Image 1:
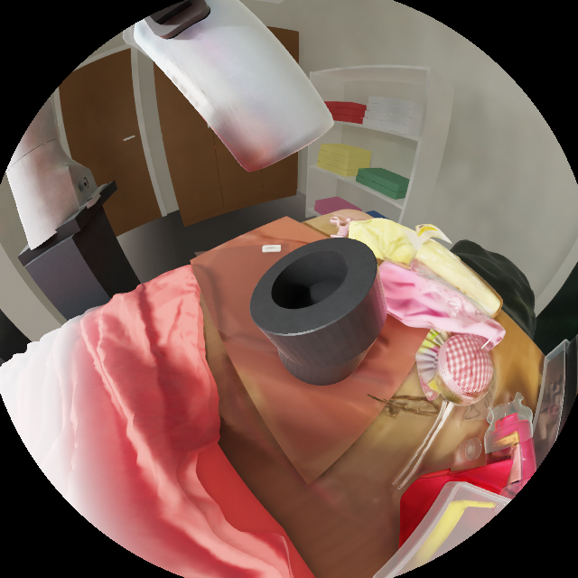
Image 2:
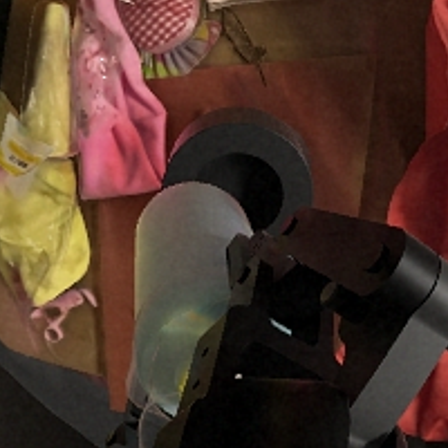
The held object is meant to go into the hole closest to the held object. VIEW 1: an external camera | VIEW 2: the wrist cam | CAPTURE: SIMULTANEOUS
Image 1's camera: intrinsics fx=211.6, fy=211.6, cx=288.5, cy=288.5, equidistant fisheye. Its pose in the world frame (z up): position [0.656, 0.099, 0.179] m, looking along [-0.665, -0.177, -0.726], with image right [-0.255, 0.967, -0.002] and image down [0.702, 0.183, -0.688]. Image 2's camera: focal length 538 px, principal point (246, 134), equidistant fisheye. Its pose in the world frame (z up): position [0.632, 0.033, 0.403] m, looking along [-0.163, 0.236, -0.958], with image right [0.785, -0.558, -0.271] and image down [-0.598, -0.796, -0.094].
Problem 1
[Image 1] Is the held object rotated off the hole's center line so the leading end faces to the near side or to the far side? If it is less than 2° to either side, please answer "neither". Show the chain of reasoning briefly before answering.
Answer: If it were straight, the held object would be seen about 90° from end-on
It's seen about 81° from end-on
Its back end leans 90 - 81 = 9° to the near side, so its leading end points to the far side
Final answer: far side
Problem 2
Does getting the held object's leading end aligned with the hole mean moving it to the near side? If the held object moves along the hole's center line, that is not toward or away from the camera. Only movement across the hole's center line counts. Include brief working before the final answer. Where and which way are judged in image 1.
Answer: Image 1: leading end at (290, 146), hole at (307, 276)
Image 2: leading end at (192, 232), hole at (237, 196)
Let g be the gap along the axis, d the offset away from image 1's camera, and s the offset to the right in image 1
s ≈ 26.7 mm
In image 1 it looks 63.6 mm out along the axis: 0.83 g + 0.55 d - 0.06 s = 63.6
In image 2 it looks 17.2 mm out along the axis: 0.39 g + 0.8 d - 0.44 s = 17.2
Solving: g = 80.6 mm, d = -3.1 mm
Final answer: no
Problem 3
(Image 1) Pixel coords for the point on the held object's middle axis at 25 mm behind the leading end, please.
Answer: (264, 108)
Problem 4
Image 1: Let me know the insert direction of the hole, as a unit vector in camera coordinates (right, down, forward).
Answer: [0.45, 0.69, 0.56]
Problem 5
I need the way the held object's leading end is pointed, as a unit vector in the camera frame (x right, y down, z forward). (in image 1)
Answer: [0.52, 0.56, 0.64]
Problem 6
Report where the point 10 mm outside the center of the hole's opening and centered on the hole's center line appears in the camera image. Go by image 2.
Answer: (237, 203)
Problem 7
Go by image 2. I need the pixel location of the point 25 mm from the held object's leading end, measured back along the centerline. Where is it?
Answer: (196, 254)
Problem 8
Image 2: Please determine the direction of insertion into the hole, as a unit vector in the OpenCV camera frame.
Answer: [-0.02, -0.29, 0.96]
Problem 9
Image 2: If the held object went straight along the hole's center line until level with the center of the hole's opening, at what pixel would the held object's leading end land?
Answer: (202, 173)
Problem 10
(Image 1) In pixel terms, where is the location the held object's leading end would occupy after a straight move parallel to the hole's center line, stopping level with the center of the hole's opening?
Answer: (344, 262)
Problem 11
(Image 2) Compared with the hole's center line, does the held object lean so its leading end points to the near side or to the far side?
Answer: far side
